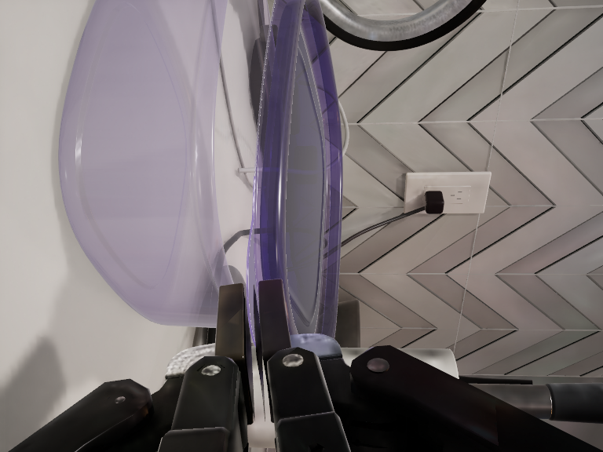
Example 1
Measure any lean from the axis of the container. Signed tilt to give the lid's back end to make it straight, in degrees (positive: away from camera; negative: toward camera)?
+5°
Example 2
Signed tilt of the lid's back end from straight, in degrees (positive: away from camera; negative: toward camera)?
-5°
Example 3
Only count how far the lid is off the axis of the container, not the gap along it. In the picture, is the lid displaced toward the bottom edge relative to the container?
Yes
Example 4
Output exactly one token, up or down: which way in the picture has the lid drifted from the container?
down
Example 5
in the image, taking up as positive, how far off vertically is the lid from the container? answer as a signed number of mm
-20.6 mm
